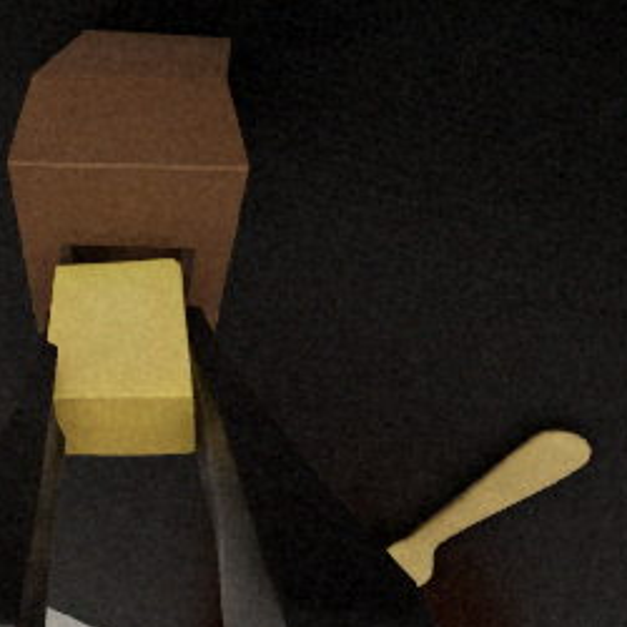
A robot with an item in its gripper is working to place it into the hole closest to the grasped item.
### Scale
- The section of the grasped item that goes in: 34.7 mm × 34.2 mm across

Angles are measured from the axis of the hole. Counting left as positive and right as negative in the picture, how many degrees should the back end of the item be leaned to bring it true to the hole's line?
2°
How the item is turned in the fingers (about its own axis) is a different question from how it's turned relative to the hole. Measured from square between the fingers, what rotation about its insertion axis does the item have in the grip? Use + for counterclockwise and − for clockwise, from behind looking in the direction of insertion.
8°
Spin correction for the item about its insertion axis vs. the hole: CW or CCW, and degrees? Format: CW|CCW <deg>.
CW 7
